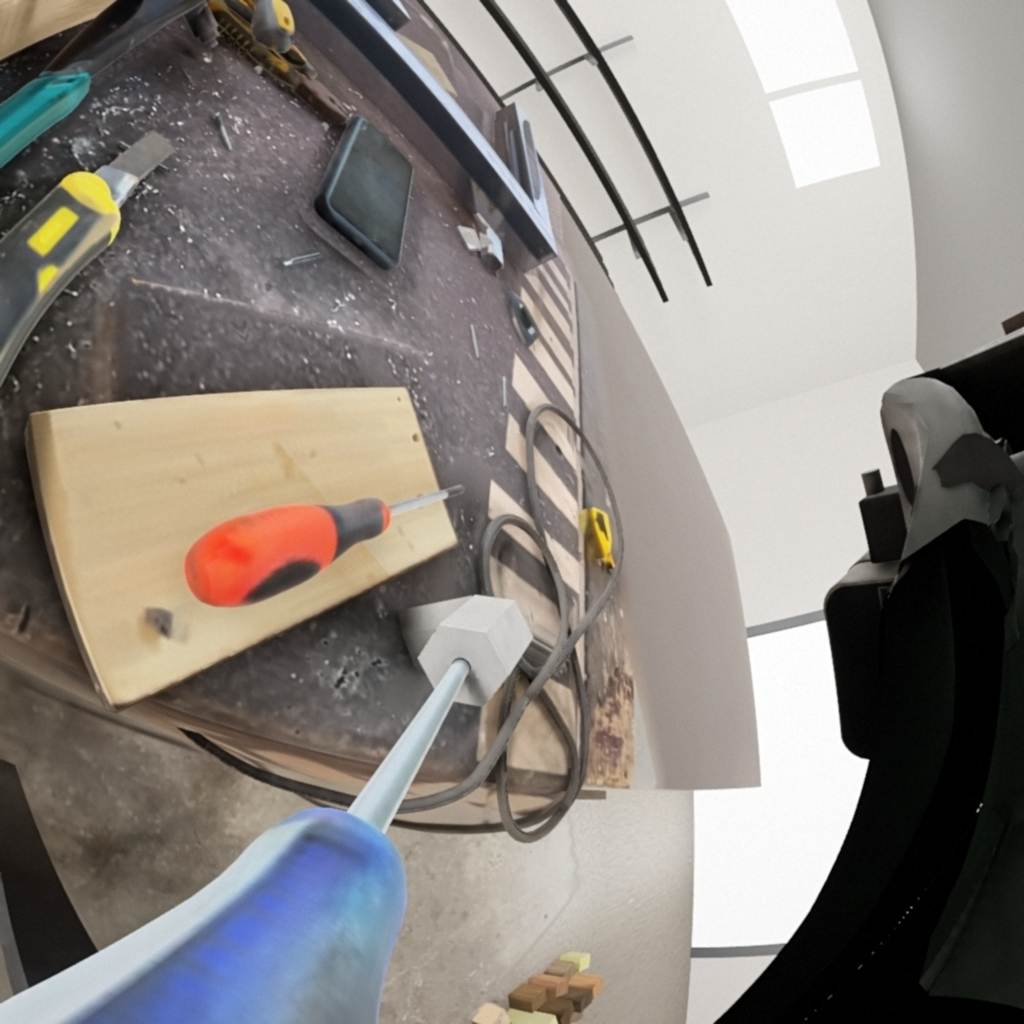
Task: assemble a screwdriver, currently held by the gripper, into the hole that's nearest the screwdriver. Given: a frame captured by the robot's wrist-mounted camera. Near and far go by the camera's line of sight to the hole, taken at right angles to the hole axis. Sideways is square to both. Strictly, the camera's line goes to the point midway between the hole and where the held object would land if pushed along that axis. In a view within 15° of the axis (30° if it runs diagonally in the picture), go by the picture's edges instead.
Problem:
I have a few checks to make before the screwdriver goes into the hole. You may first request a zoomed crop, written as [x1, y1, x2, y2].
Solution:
[400, 620, 500, 720]
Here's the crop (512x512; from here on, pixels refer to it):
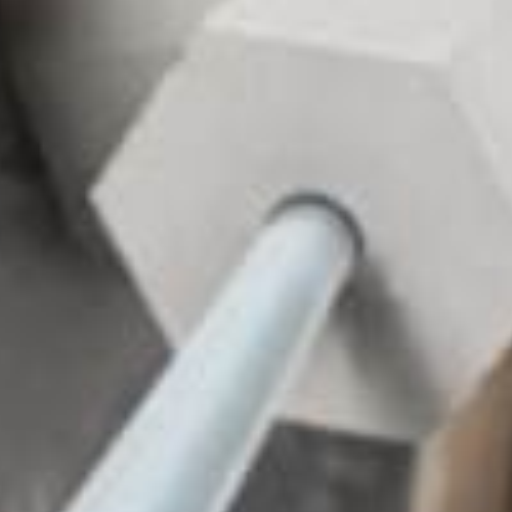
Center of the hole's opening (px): (315, 241)
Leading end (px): (312, 239)
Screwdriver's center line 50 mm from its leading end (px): (208, 436)
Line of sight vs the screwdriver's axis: 16°
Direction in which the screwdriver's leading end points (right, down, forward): [0.03, 0.06, 1.00]
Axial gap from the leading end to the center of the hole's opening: 3.3 mm
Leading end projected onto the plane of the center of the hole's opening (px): (327, 223)

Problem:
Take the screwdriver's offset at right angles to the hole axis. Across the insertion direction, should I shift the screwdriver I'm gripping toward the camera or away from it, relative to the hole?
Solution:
I should shift it away from the camera.

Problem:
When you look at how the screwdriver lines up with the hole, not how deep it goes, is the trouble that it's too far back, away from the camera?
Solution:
No

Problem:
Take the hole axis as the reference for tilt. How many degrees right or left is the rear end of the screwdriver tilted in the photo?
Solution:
4° right.

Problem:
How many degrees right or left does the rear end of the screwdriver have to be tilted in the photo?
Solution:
4° left.

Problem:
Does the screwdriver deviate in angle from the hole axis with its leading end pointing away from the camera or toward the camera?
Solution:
Away

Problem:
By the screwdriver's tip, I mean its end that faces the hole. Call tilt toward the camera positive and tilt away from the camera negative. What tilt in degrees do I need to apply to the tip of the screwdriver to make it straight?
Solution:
+16°
